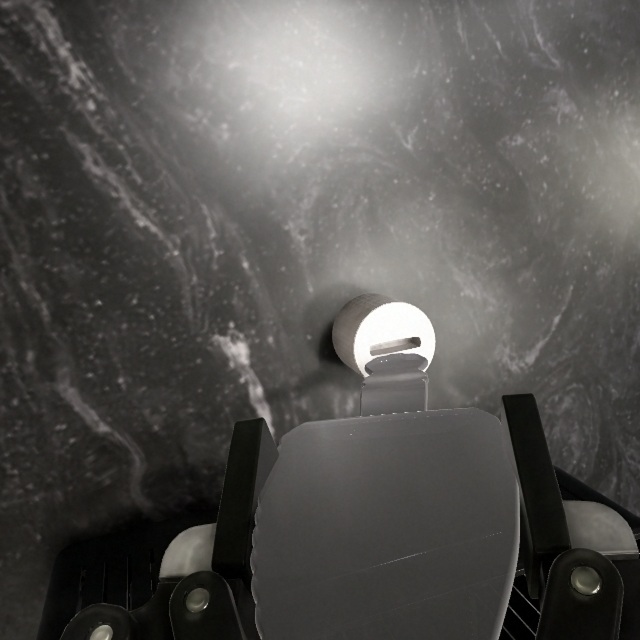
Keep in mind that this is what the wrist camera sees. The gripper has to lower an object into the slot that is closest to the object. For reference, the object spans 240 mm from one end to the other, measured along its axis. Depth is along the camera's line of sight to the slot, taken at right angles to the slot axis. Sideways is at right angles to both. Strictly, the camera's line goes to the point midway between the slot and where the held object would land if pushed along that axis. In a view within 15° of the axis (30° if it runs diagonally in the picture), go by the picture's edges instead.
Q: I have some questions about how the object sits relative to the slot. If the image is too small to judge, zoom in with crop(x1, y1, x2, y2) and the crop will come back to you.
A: crop(270, 170, 550, 450)
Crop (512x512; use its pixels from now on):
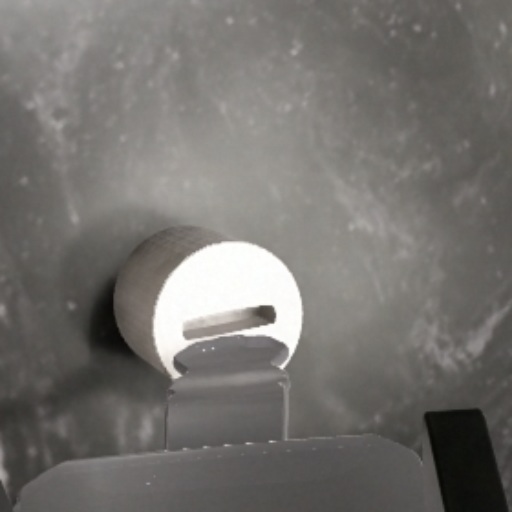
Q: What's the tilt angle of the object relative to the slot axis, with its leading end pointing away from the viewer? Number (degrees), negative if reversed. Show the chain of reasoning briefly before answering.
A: Leading end at (231, 340)
50 mm back along its center line: (227, 381)
If it were straight, that would be at (320, 389)
The difference has a component of 75.7 px toward the viewer
At about 4.15 px/mm, that's 75.7 / 4.15 = 18.2 mm
Its rear end leans asin(18.2 / 50) = 21° that way, so its leading end points away from the viewer
Final answer: +21
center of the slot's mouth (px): (229, 321)
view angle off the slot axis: 25°
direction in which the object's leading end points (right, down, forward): [0.13, -0.12, 0.98]
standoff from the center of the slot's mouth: 2.1 mm
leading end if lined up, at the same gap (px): (232, 323)
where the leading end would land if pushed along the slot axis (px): (228, 338)
